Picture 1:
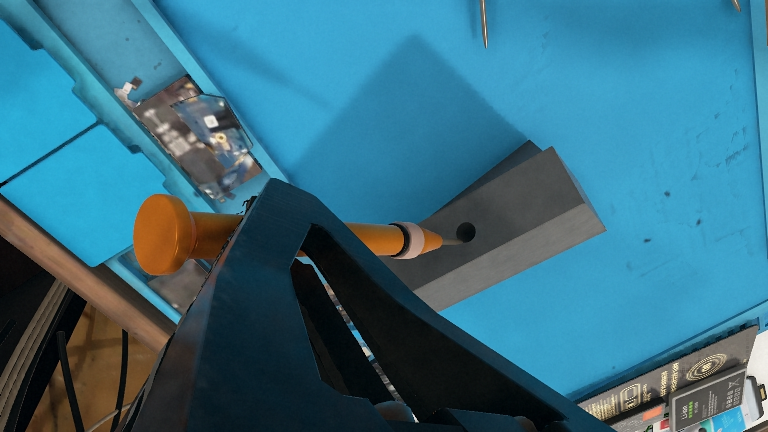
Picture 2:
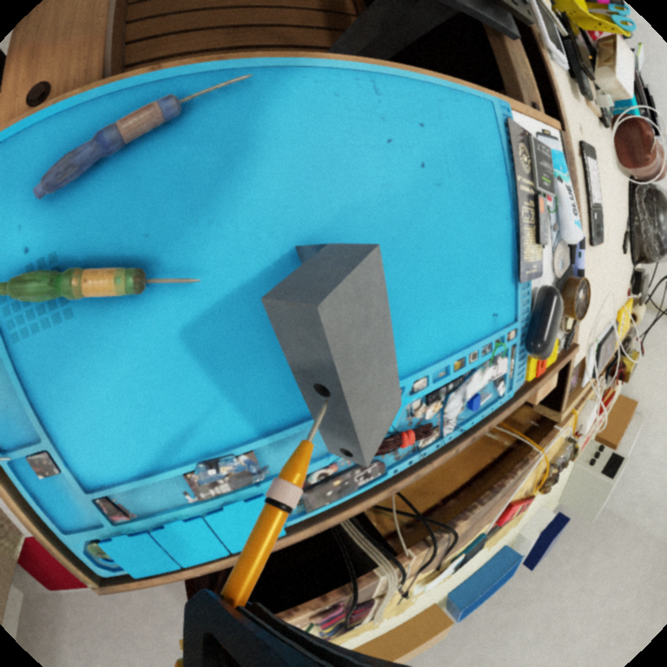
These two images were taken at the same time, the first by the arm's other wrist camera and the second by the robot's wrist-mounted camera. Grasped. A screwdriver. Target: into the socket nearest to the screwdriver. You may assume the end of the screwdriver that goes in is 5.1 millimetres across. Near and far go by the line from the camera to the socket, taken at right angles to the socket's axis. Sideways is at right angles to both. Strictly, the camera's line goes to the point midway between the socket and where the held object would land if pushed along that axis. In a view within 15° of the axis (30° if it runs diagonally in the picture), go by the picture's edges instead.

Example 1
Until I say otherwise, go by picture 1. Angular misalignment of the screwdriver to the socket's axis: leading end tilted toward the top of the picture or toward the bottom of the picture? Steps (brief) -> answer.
Leading end at (462, 241)
50 mm back along its center line: (377, 239)
If it were straight, that would be at (385, 206)
The difference has a component of 33.0 px toward the bottom of the picture
At about 3.82 px/mm, that's 33.0 / 3.82 = 8.6 mm
Its back end leans asin(8.6 / 50) = 10° that way, so its leading end points toward the top of the picture
Final answer: up
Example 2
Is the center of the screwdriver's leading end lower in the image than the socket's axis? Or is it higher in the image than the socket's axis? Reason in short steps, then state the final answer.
Leading end at (462, 241), socket at (465, 232)
Gap along the axis ≈ 1.8 mm
Pushed straight in, it lands at (464, 242)
Its miss has a component of 10.1 px toward the bottom of the picture
Scale that way ≈ 2.87 px/mm
Offset = 10.1 / 2.87 = 3.5 mm
Final answer: lower
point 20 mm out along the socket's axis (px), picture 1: (440, 219)
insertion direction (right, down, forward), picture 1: [0.53, 0.23, 0.81]
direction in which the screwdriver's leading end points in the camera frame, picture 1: [0.58, 0.05, 0.82]
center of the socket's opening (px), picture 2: (321, 390)
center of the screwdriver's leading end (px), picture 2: (327, 399)
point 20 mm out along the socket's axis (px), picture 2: (291, 431)
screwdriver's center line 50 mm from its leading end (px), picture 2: (268, 527)
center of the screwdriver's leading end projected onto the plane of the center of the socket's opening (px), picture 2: (330, 396)
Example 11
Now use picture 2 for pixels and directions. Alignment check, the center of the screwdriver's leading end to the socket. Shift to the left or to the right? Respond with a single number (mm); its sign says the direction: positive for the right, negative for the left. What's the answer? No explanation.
-3.7
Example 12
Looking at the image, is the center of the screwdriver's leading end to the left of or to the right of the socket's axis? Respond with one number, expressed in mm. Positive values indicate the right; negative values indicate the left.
3.7
